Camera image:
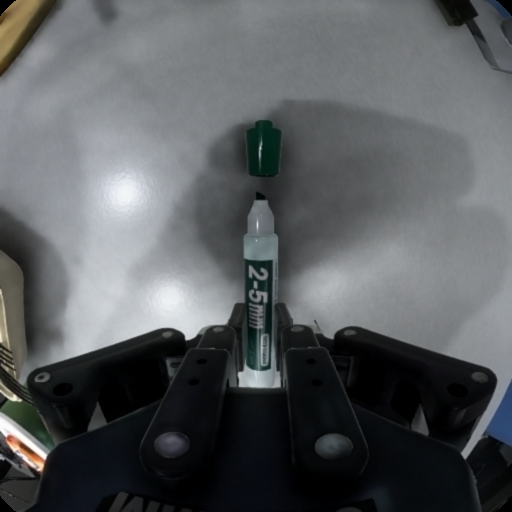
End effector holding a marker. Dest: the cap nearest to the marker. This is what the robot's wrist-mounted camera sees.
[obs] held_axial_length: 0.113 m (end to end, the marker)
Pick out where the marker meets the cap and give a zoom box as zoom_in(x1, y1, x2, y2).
zoom_in(210, 150, 320, 260)
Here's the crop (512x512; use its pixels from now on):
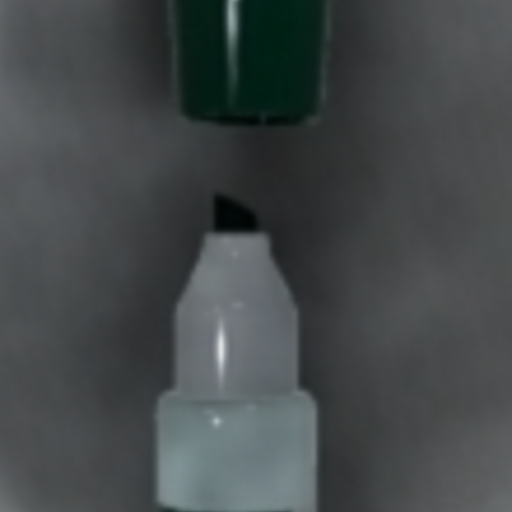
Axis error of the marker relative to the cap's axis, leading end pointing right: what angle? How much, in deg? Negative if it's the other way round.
-1
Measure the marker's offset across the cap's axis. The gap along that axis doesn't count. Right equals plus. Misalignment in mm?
-2.3 mm
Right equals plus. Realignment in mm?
2.3 mm
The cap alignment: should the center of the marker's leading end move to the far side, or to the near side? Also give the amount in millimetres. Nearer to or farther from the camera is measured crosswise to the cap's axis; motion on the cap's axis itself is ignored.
Can't tell exactly from this view: probably between 14.0 mm to the near side and 14.0 mm to the far side. I'd look again from closer, or from another side.
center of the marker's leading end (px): [227, 192]
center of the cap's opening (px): [249, 120]
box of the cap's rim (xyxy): [186, 115, 312, 124]
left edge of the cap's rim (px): [186, 119]
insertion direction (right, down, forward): [0.01, -0.97, -0.25]
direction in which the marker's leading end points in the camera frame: [-0.01, -0.98, -0.18]
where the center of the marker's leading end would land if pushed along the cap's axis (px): [227, 120]
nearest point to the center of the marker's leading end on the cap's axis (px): [248, 192]
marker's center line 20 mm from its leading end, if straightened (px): [226, 374]
